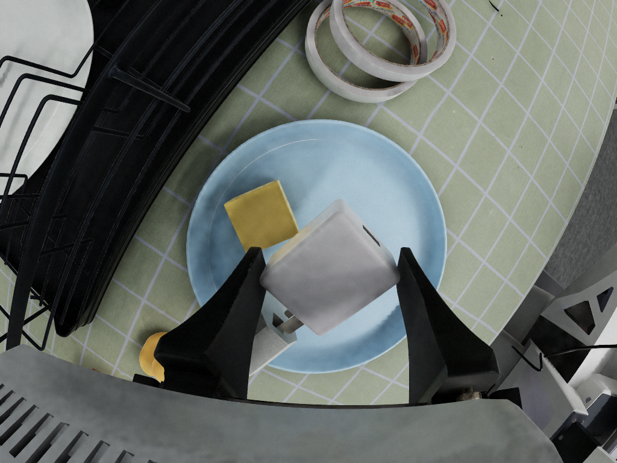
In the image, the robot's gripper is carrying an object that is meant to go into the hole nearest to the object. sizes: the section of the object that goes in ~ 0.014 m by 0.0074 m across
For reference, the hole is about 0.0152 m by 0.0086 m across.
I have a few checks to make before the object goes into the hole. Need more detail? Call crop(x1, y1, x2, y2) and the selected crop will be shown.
crop(240, 250, 350, 360)
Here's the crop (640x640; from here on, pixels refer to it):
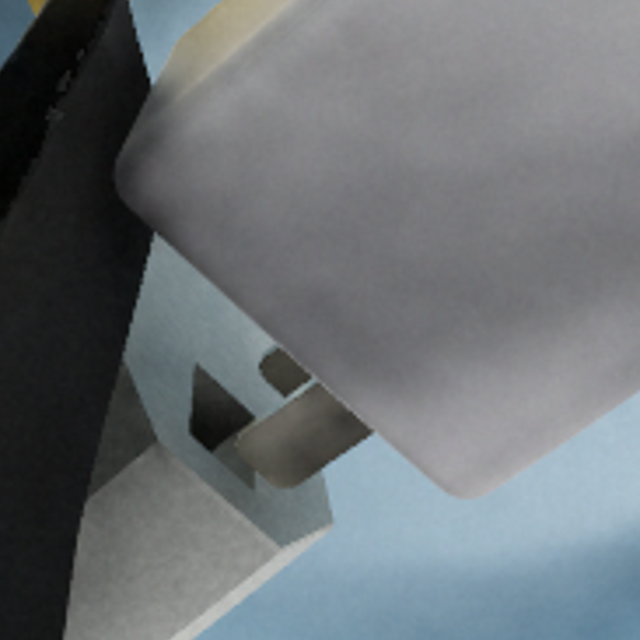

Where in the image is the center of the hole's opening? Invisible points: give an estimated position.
(223, 424)

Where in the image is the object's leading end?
(267, 426)

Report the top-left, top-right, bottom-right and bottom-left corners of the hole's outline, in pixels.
(194, 360), (254, 415), (254, 491), (189, 433)

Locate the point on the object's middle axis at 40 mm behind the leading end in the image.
(589, 188)

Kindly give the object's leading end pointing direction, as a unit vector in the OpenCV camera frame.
[-0.72, 0.62, 0.31]

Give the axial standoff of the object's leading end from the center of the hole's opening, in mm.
4.1 mm

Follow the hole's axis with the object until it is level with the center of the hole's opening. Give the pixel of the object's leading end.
(237, 451)

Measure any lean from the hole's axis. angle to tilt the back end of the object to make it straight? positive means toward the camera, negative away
-12.6°

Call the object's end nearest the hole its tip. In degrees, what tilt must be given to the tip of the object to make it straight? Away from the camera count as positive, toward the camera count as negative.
-12.6°

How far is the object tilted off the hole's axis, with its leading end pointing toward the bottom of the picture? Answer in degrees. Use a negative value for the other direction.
-3.6

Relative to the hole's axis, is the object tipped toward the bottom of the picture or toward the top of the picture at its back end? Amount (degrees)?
Down, 3.6°
